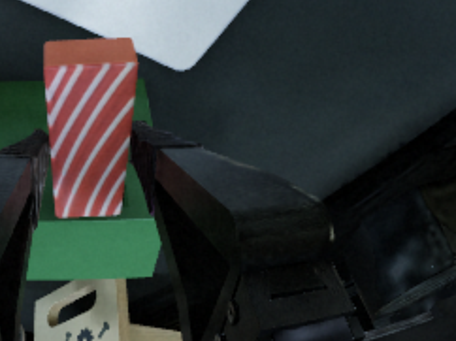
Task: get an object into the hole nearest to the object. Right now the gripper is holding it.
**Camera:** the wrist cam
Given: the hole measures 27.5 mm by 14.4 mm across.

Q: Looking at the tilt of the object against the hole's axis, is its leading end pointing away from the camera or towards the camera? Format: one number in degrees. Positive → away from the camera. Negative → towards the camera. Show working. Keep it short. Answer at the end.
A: If it were straight, the object would be seen about 34° from end-on
It's seen about 32° from end-on
Its rear end leans 34 - 32 = 2° towards the camera, so its leading end points away from the camera
So: 2

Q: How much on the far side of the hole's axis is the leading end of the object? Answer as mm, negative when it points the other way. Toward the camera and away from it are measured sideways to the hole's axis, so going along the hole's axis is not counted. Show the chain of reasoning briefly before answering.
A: Leading end at [87, 205], hole at [94, 194]
Gap along the axis ≈ 11.0 mm
Pushed straight in, it lands at [87, 220]
Its miss has a component of 26.2 px towards the camera
Scale that way ≈ 2.04 px/mm
Offset = 26.2 / 2.04 = 12.8 mm
So: -12.8

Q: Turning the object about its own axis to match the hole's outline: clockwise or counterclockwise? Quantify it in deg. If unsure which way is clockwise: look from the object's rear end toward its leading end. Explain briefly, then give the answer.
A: Across its leading end, its midline runs from [55, 206] to [119, 203]
Matched to the hole, that would run from [55, 205] to [119, 204]
So it's rolled about 2° counterclockwise
So: Clockwise, 2 degrees

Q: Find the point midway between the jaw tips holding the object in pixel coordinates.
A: [88, 134]

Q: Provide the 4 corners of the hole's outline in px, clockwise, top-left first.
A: [61, 180], [126, 179], [128, 207], [60, 209]

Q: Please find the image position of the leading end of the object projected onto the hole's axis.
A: [94, 178]
